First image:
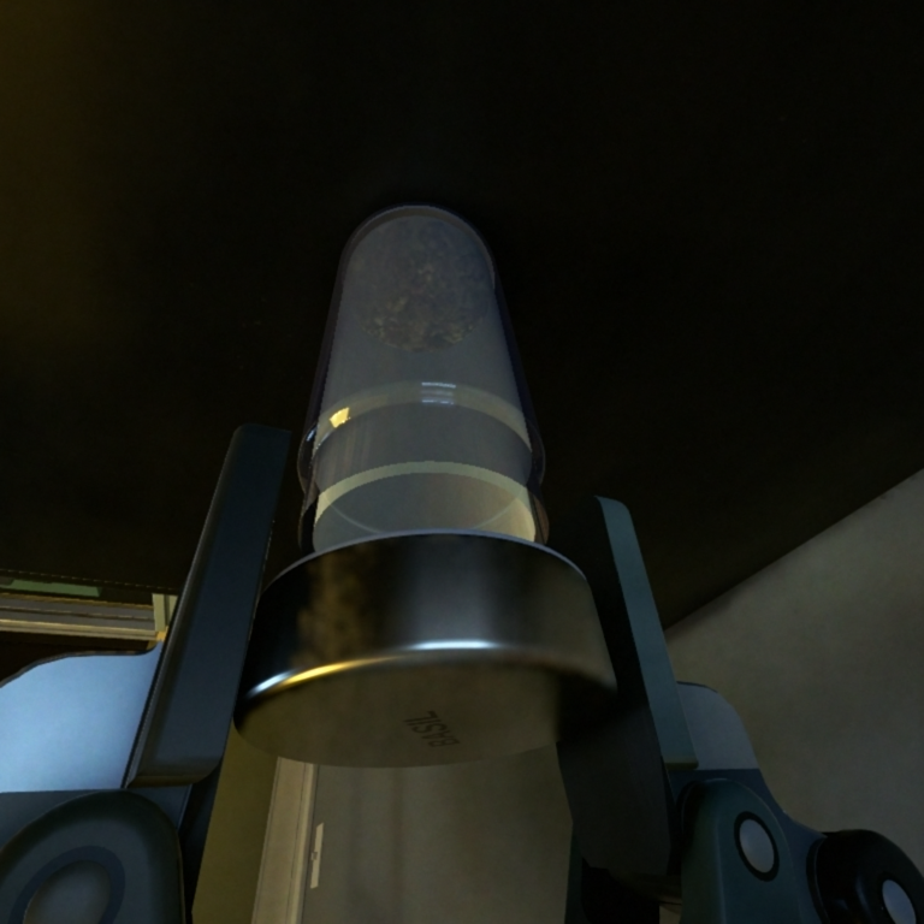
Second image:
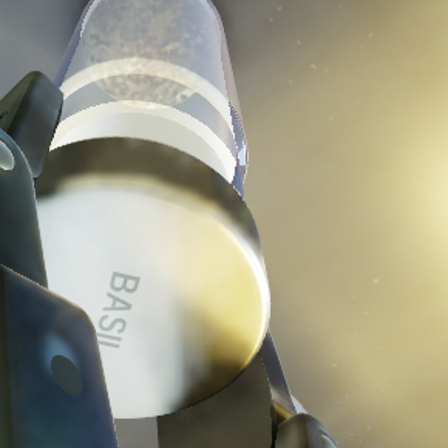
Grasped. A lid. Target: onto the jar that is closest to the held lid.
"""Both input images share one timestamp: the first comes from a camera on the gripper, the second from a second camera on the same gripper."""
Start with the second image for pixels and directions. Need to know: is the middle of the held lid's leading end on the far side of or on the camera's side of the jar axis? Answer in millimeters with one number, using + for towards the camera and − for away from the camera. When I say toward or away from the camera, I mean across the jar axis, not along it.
-2.1
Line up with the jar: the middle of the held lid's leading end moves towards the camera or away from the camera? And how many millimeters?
2.1 mm towards
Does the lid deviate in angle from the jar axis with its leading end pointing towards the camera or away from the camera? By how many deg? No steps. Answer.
1° away
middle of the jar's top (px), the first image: (424, 487)
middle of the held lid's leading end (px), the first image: (428, 618)
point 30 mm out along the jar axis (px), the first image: (429, 657)
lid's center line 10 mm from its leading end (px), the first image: (431, 695)
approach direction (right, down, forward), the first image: [-0.07, -0.73, 0.67]
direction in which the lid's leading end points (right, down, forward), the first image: [-0.08, -0.74, 0.67]
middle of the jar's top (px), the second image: (137, 166)
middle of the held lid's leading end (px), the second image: (122, 256)
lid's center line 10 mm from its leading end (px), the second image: (116, 297)
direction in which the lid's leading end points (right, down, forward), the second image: [0.05, -0.46, 0.89]
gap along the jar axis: 25.6 mm
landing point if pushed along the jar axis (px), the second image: (131, 175)
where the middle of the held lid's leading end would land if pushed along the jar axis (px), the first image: (424, 478)
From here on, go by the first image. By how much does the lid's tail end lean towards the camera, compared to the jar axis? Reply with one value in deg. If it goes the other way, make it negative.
-1
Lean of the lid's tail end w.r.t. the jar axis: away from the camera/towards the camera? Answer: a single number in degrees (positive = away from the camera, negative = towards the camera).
+1
